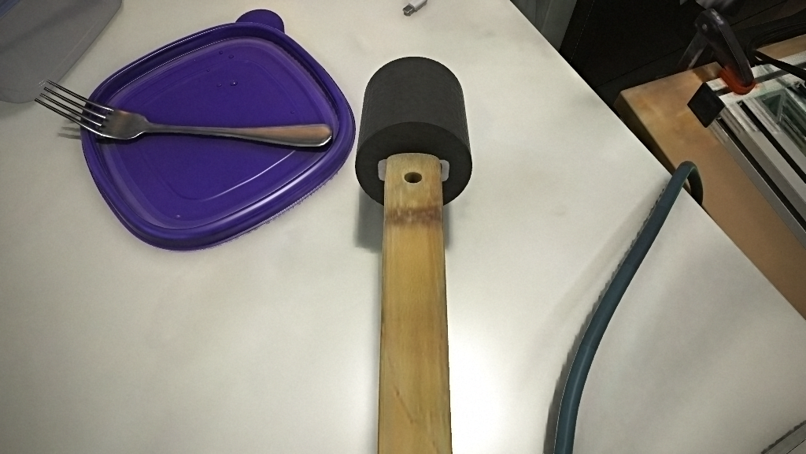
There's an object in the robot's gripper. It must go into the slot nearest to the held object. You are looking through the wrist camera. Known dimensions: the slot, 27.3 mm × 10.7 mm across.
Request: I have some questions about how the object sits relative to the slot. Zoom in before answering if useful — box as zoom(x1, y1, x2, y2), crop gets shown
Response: zoom(310, 70, 530, 290)
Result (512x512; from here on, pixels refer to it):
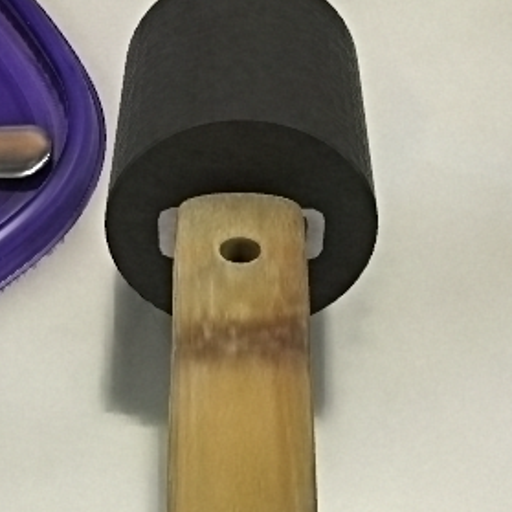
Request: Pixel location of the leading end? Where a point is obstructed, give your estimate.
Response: (239,205)
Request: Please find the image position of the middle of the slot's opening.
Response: (241,233)
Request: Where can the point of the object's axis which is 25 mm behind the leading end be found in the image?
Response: (239,286)
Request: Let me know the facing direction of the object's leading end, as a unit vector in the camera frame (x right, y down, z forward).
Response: [0.01, -0.70, 0.71]
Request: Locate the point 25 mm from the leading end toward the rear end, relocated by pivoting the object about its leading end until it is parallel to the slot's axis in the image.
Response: (238,288)
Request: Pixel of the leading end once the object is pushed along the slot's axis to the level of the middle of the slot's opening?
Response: (239,195)
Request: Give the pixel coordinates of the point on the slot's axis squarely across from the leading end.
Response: (241,244)
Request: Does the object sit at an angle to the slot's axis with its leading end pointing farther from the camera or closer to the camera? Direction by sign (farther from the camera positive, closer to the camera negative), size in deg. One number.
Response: +1.1
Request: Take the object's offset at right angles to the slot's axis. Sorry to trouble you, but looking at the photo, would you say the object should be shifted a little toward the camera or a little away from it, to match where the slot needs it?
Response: away
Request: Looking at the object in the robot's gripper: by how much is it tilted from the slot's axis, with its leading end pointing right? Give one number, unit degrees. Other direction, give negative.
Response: -0.3
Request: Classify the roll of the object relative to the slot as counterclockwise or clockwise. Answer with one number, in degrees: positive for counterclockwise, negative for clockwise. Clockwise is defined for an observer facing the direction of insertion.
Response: +0.2
